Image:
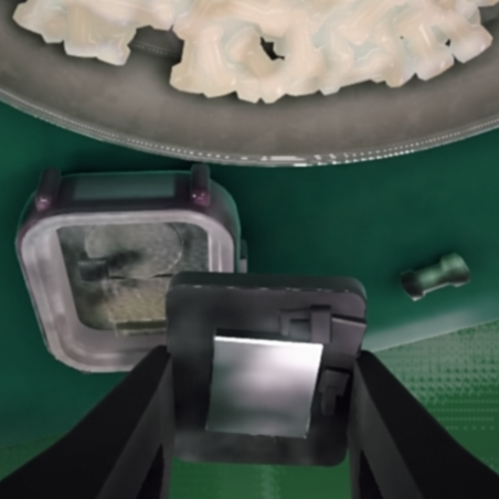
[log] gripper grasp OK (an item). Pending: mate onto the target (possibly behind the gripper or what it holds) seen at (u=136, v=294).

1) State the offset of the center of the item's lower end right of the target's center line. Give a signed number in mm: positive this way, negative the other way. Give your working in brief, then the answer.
Leading end at [262, 367], target at [136, 294]
Gap along the axis ≈ 15.5 mm
Pushed straight on, it lands at [255, 288]
Its miss has a component of 118.7 px right
Scale that way ≈ 5.78 px/mm
Offset = 118.7 / 5.78 = 20.5 mm
Answer: 20.5
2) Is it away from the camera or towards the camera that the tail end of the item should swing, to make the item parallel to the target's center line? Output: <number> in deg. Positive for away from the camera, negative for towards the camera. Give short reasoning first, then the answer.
If it were straight, the item would be seen about 59° from end-on
It's seen about 46° from end-on
Its tail end leans 59 - 46 = 13° towards the camera, so its leading end points away from the camera
Answer: 13
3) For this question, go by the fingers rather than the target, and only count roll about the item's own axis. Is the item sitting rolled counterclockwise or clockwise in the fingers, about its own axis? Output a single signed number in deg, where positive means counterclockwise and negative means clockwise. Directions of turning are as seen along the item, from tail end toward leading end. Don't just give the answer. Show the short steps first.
Across its leading end, its midline runs from [170, 364] to [354, 371]
Square in the fingers, that would run from [170, 365] to [354, 370]
So it's rolled about 1° clockwise
Answer: -1
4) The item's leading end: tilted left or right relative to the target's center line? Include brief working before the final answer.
Leading end at [262, 367]
10 mm back along its center line: [261, 419]
If it were straight, that would be at [267, 428]
The difference has a component of 7.0 px left
At about 6.8 px/mm, that's 7.0 / 6.8 = 1.0 mm
Its tail end leans asin(1.0 / 10) = 6° that way, so its leading end points right
Answer: right
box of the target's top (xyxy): [36, 215, 222, 359]
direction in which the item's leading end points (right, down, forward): [0.01, -0.48, 0.88]
